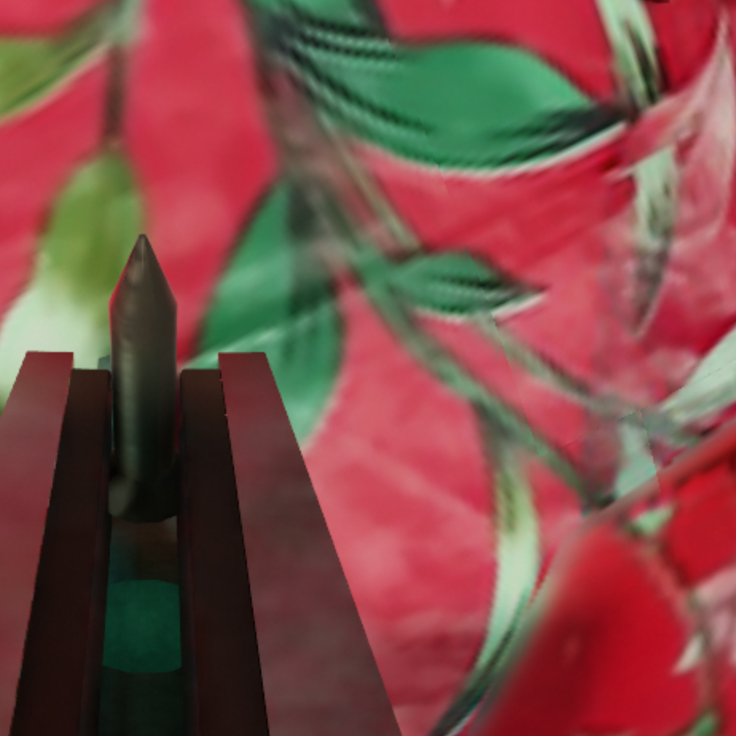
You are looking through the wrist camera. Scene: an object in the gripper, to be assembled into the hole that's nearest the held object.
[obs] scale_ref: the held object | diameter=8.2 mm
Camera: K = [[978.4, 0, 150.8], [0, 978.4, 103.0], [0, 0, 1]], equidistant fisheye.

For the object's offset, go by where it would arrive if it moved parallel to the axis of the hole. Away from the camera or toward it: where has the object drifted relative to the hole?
Away from it
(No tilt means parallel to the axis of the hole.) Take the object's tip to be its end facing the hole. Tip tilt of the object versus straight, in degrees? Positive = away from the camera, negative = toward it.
+20°
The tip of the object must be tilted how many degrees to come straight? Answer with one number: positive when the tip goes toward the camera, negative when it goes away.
+20°
